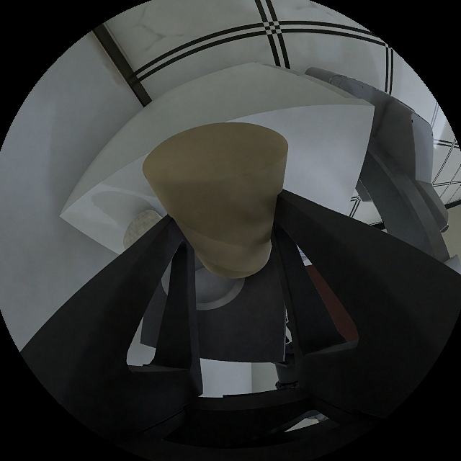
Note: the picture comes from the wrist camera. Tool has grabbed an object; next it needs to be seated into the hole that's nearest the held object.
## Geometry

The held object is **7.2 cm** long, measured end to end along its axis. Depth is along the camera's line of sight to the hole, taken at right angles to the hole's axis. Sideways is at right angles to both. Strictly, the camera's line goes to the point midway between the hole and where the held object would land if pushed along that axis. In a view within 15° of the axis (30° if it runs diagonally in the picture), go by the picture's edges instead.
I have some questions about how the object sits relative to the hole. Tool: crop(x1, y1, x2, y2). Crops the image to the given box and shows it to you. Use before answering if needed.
crop(110, 80, 360, 330)
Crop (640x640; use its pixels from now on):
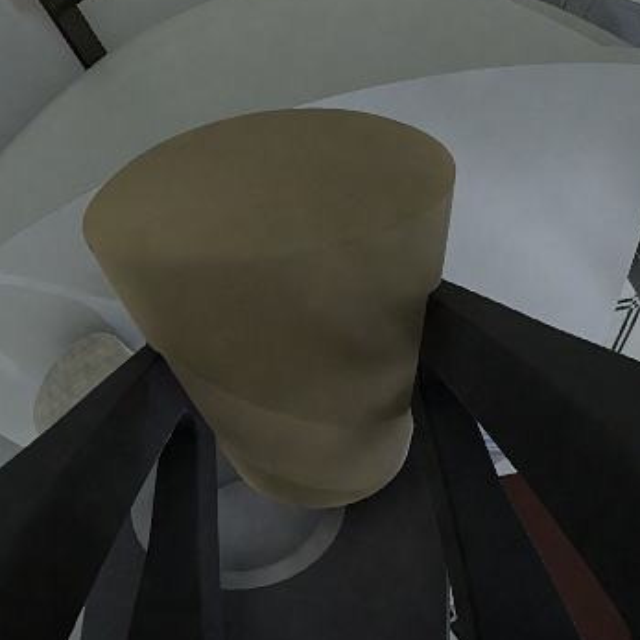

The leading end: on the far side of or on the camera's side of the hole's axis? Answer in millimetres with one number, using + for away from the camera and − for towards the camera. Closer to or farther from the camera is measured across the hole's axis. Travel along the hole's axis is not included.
2.4

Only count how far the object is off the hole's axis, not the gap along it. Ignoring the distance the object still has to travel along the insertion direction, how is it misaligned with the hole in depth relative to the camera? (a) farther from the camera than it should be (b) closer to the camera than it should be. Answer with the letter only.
a

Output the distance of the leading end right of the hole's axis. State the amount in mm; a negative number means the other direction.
25.2

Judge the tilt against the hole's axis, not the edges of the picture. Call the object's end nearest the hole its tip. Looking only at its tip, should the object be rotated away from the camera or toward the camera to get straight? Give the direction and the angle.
Away from the camera, 1.9°

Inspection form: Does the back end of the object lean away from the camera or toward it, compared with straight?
The back end leans 1.9° away from the camera.

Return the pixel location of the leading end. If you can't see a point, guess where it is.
(319, 441)

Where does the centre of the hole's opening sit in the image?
(231, 499)

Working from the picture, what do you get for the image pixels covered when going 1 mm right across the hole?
4.0

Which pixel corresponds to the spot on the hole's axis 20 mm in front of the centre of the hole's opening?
(207, 472)

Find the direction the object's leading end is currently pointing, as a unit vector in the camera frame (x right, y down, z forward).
[0.11, 0.53, 0.84]

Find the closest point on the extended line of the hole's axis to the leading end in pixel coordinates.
(227, 495)

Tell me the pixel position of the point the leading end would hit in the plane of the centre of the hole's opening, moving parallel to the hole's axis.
(320, 448)

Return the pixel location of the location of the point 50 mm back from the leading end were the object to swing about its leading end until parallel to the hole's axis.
(296, 299)
